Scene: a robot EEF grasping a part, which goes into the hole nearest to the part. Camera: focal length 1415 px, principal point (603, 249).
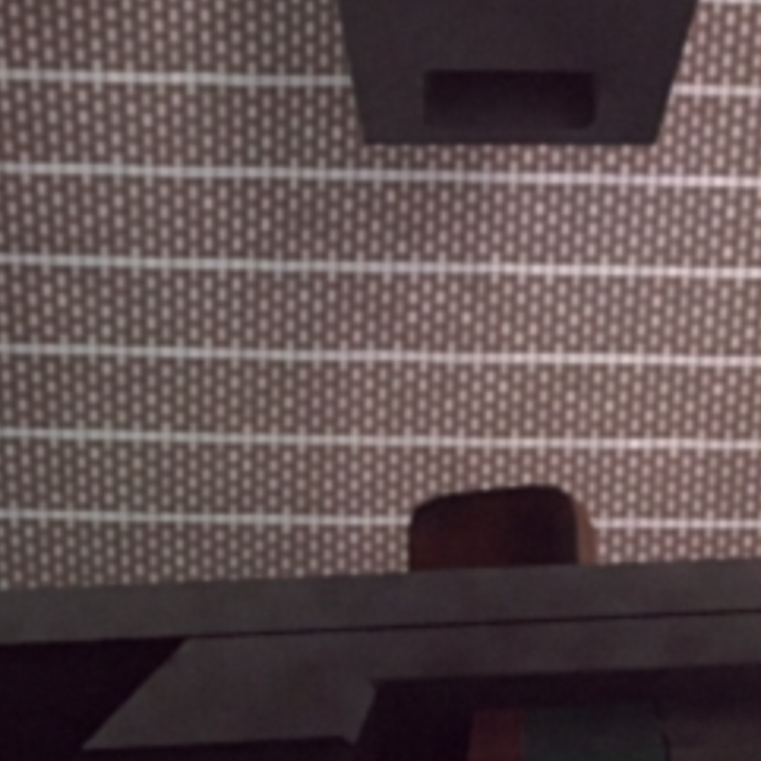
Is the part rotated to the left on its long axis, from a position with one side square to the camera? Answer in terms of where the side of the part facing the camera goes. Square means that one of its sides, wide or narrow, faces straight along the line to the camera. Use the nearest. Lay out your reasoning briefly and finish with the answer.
Across its leading end, its midline runs from (426, 501) to (579, 488)
Square to the camera, that would run from (422, 498) to (581, 492)
So it's rolled about 15° to the left
Final answer: yes
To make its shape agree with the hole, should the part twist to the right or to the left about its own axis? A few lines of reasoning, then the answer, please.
Across its leading end, its midline runs from (426, 501) to (579, 488)
Matched to the hole, that would run from (422, 497) to (580, 492)
So it's rolled about 16° to the left
Final answer: right
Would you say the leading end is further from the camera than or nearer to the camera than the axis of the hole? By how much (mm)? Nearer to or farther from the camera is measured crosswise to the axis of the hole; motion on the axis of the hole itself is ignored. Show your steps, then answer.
Leading end at (502, 495), hole at (509, 101)
Gap along the axis ≈ 34.2 mm
Pushed straight in, it lands at (498, 137)
Its miss has a component of 36.7 px further from the camera
Scale that way ≈ 4.44 px/mm
Offset = 36.7 / 4.44 = 8.3 mm
Final answer: further, 8.3 mm
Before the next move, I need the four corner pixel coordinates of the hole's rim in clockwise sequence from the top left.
(417, 69), (604, 71), (593, 129), (422, 128)
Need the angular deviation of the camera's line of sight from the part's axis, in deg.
80°
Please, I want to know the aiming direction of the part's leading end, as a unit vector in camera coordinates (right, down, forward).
[-0.05, -0.94, 0.34]
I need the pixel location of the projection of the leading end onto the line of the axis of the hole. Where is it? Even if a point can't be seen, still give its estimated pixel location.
(514, 478)
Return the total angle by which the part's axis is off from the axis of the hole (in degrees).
1°
